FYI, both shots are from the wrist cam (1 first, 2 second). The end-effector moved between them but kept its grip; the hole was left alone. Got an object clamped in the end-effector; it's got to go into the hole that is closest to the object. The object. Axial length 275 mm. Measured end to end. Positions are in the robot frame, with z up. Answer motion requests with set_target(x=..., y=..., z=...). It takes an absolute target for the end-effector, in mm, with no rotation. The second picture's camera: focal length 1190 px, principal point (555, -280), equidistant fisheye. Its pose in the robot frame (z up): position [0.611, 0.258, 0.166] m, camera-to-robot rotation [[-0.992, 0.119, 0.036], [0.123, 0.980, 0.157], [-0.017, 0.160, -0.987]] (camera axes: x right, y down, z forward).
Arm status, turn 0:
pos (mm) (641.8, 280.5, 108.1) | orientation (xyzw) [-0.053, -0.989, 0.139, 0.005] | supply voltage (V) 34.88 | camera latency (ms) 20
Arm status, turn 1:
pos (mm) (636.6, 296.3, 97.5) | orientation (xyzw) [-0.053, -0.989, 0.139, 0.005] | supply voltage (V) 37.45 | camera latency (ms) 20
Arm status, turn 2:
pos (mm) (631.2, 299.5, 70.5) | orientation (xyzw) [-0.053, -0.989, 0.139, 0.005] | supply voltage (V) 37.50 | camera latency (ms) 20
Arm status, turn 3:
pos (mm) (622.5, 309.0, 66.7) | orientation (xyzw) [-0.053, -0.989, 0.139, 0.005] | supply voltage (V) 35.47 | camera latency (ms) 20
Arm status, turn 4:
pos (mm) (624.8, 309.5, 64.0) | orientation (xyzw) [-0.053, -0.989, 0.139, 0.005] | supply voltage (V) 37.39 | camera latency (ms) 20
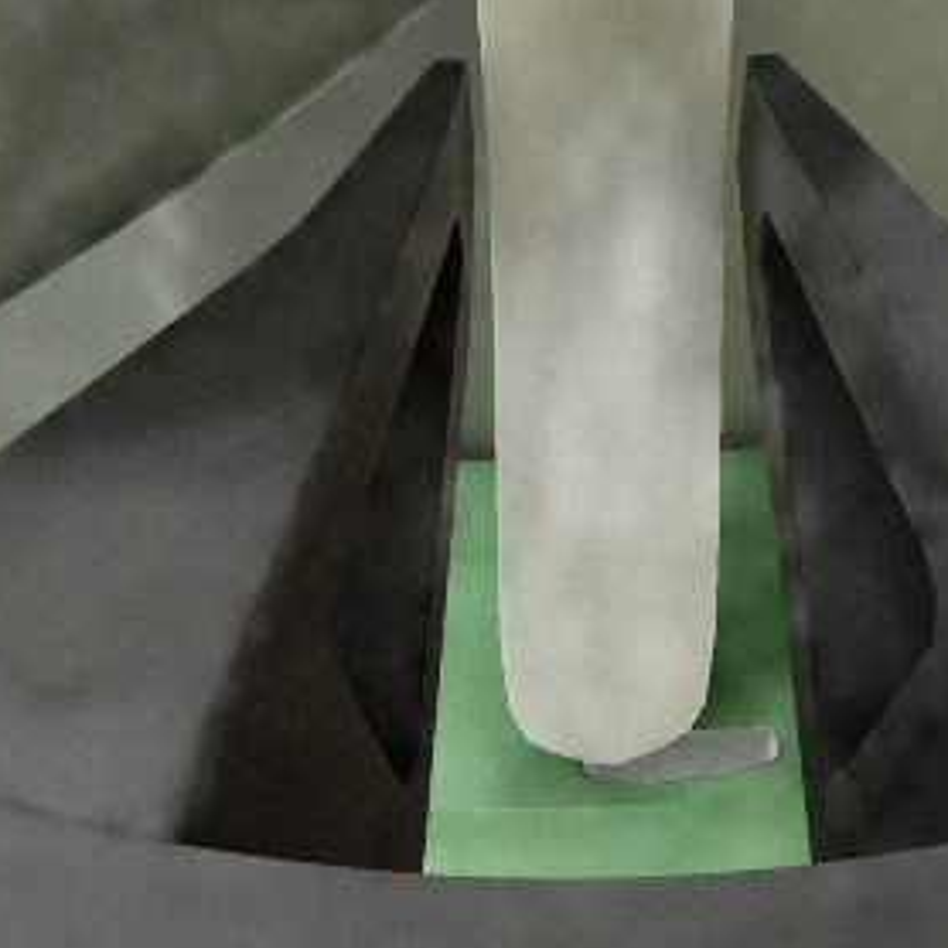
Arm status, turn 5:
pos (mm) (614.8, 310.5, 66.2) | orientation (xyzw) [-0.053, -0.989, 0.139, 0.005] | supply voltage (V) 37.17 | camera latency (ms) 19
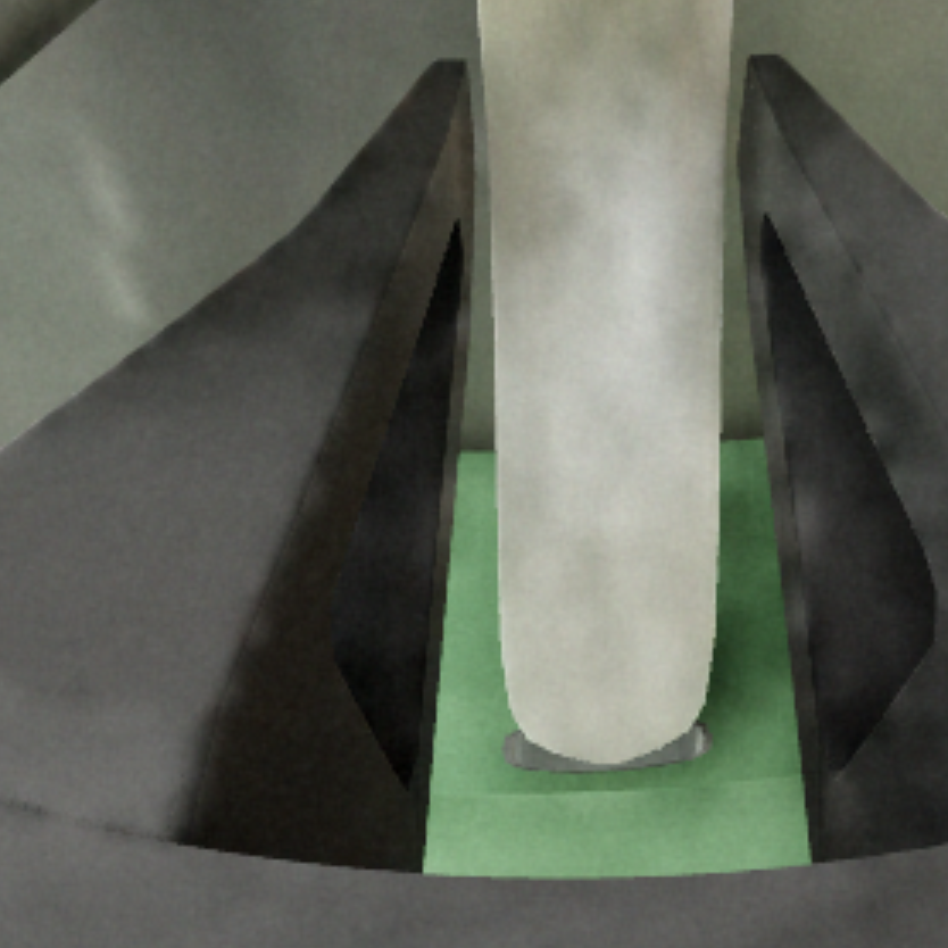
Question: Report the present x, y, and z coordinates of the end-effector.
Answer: (614.8, 310.5, 66.2)

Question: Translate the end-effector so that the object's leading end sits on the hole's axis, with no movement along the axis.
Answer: set_target(x=614.8, y=310.5, z=64.7)

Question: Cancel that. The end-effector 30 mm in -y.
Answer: set_target(x=614.8, y=280.5, z=66.2)
